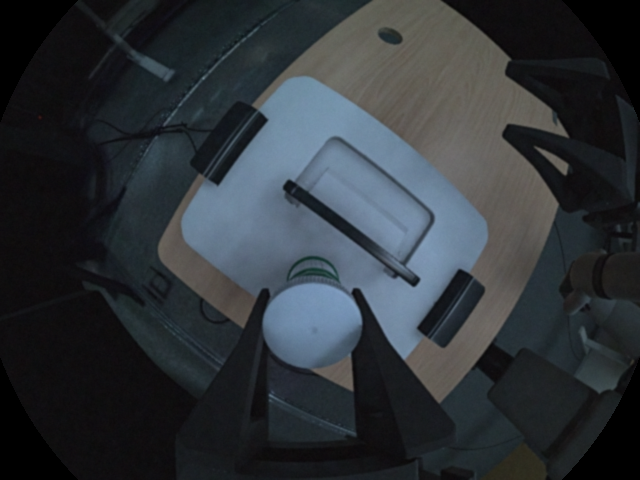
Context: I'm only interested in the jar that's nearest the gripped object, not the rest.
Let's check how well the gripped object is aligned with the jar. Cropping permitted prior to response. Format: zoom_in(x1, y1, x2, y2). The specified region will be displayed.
zoom_in(240, 240, 400, 400)
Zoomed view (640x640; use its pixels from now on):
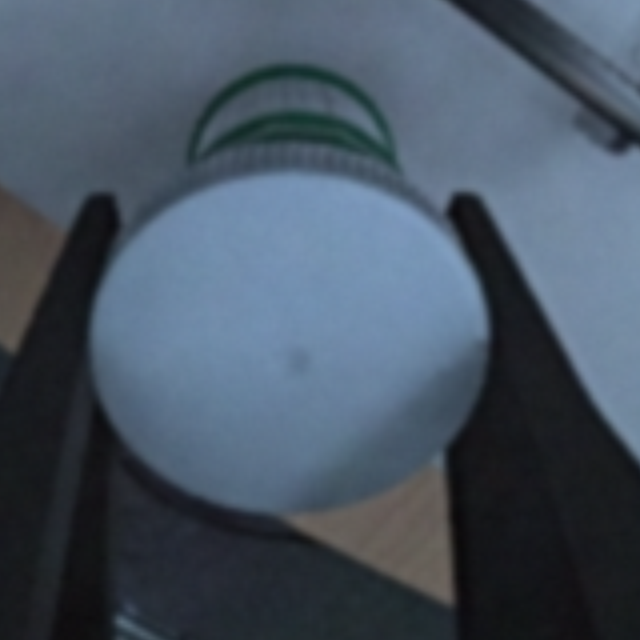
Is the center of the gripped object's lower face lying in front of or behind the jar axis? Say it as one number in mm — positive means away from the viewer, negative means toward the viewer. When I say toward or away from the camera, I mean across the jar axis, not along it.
-3
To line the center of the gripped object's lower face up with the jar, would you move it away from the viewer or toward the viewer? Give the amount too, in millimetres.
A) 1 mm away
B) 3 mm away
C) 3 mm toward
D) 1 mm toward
B
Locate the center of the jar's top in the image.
(297, 254)
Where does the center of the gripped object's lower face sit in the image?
(287, 320)
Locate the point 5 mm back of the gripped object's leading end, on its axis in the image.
(288, 342)
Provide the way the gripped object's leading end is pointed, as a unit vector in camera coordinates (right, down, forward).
[-0.06, -0.13, 0.99]
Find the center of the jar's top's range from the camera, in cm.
13.1 cm
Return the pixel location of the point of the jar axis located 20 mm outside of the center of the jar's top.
(301, 312)
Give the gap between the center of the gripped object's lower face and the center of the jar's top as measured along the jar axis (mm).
28 mm
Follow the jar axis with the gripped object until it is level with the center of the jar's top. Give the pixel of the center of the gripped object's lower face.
(285, 237)
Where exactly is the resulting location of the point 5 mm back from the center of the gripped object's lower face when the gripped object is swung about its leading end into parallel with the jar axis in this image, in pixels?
(288, 340)
